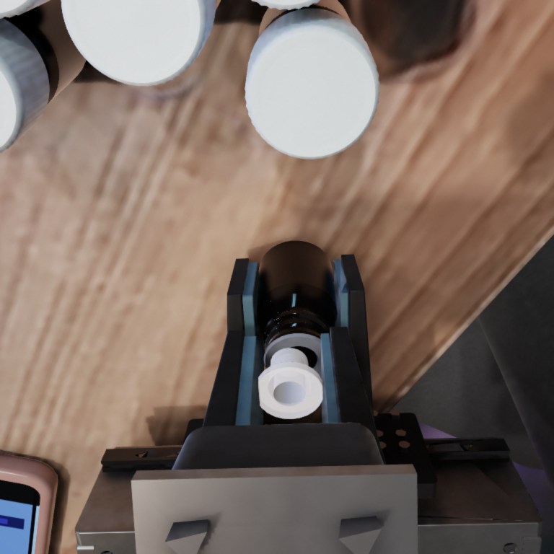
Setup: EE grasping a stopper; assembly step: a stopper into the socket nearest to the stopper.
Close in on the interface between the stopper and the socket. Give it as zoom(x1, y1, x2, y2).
zoom(230, 300, 340, 410)
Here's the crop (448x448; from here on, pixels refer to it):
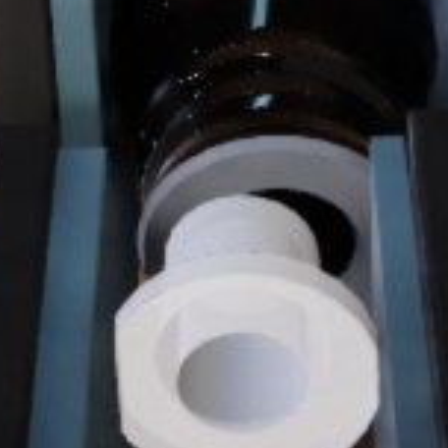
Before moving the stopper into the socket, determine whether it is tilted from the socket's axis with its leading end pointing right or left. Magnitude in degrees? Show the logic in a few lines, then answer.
Leading end at (241, 255)
10 mm back along its center line: (243, 358)
If it were straight, that would be at (242, 367)
The difference has a component of 0.3 px right
At about 16.21 px/mm, that's 0.3 / 16.21 = 0.0 mm
Its rear end leans asin(0.0 / 10) = 0° that way
Answer: 0°
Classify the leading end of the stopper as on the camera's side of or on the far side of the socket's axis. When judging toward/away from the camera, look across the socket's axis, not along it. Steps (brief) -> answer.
Leading end at (241, 255), socket at (277, 251)
Gap along the axis ≈ 5.3 mm
Pushed straight in, it lands at (241, 200)
Its miss has a component of 51.9 px towards the camera
Scale that way ≈ 10.97 px/mm
Offset = 51.9 / 10.97 = 4.7 mm
Answer: Camera's side
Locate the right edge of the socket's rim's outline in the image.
(358, 250)
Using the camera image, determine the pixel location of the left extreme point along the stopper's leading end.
(164, 256)
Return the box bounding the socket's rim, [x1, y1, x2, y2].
[197, 192, 357, 308]
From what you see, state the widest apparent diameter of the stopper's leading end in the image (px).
155 px
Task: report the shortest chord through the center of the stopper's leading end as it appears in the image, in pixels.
122 px
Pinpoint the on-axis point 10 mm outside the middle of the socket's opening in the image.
(280, 358)
